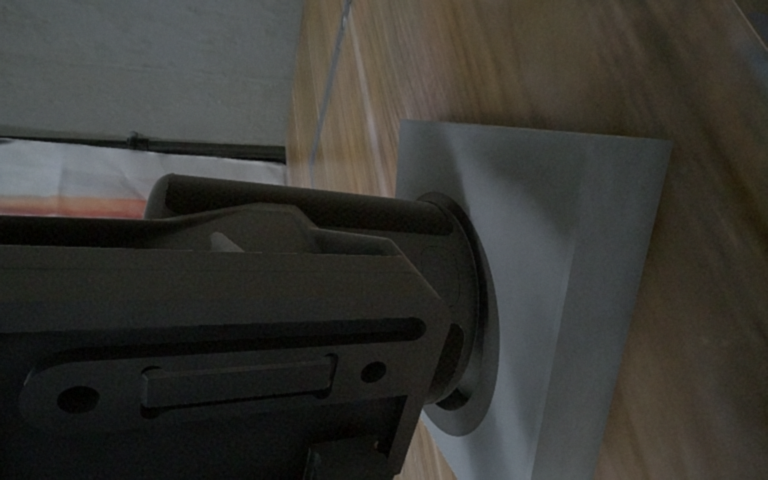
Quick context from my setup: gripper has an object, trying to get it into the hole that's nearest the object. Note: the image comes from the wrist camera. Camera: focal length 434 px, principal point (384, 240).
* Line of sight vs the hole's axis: 66°
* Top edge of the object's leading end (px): (424, 208)
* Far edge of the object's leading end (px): (390, 303)
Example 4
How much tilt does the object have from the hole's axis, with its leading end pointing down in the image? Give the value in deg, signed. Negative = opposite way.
5
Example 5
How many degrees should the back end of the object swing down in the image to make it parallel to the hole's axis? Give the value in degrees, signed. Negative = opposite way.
5
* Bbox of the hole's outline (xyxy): [398, 214, 483, 410]
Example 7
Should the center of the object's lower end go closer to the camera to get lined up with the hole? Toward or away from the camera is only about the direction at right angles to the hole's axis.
No
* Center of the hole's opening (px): (432, 309)
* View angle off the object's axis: 62°
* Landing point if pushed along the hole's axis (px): (437, 298)
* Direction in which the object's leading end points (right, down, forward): [0.93, 0.07, 0.37]
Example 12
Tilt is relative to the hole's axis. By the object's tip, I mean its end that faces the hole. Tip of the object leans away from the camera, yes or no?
Yes
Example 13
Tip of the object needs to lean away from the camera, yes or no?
No
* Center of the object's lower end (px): (427, 299)
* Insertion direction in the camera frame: [0.95, -0.04, 0.32]
